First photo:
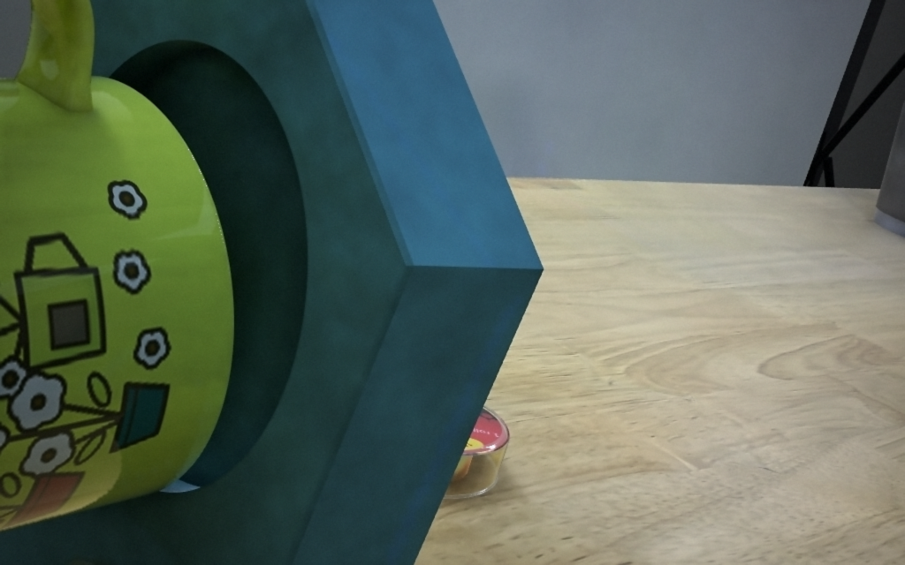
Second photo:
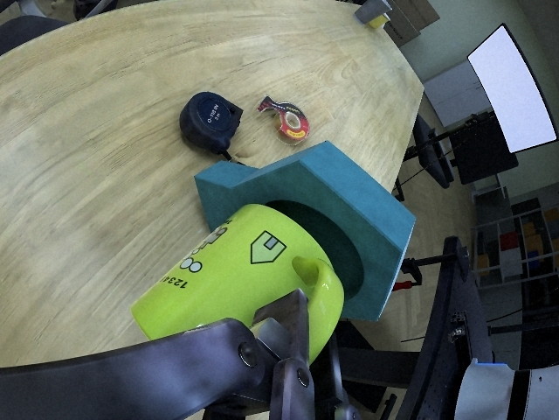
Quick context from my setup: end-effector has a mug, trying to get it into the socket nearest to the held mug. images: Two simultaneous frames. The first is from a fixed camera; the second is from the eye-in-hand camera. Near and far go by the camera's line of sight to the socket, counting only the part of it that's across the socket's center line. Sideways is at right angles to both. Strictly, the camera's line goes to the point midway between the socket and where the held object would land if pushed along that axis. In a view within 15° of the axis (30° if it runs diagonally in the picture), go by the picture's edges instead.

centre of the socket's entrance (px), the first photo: (164, 266)
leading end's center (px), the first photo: (107, 287)
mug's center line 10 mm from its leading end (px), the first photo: (64, 293)
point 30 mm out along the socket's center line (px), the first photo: (28, 262)
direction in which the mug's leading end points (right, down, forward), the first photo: [0.70, -0.12, 0.70]
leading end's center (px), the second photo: (283, 253)
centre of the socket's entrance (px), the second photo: (303, 257)
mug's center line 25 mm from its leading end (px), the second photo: (259, 279)
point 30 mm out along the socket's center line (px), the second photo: (276, 287)
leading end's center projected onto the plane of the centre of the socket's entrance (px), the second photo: (287, 248)
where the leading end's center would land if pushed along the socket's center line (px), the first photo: (130, 287)

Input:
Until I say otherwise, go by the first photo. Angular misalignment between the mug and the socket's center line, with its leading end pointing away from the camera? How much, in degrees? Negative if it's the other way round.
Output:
1

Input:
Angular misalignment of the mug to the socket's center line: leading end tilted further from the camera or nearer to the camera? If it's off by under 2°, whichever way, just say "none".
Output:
none

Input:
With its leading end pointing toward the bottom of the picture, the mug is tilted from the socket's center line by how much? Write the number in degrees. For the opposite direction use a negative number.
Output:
-8

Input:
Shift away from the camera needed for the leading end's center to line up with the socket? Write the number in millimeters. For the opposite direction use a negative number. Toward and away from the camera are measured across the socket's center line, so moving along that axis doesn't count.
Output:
-12

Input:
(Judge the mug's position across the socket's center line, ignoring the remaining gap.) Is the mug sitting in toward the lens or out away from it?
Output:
out
